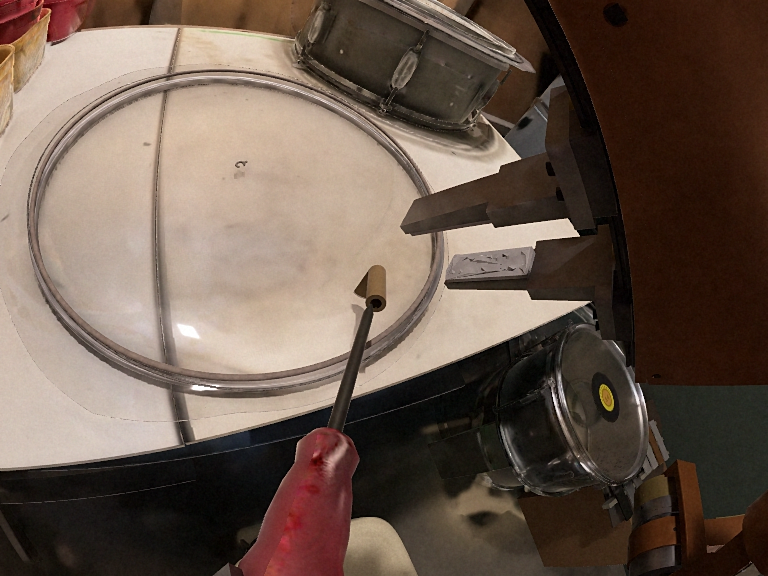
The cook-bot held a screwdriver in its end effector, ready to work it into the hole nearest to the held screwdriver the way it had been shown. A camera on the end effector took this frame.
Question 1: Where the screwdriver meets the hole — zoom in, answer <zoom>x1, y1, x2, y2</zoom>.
<zoom>310, 270, 410, 370</zoom>
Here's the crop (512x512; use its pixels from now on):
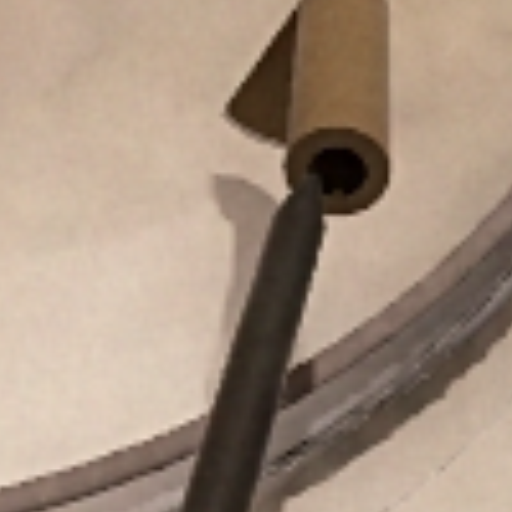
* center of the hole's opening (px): [337, 172]
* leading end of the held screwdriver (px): [312, 178]
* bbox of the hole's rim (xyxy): [307, 146, 367, 197]
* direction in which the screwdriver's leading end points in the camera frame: [0.12, -0.49, 0.87]
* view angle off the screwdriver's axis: 33 degrees
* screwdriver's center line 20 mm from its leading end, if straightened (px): [305, 281]
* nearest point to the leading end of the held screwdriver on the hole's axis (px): [336, 184]
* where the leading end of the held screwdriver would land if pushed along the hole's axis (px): [312, 166]

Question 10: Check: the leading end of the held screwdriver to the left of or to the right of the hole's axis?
left

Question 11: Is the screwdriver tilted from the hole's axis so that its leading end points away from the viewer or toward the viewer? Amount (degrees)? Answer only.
1 degree toward

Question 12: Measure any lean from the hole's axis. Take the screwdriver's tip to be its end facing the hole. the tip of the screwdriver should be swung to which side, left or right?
left

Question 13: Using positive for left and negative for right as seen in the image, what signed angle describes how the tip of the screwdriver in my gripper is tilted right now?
-7°
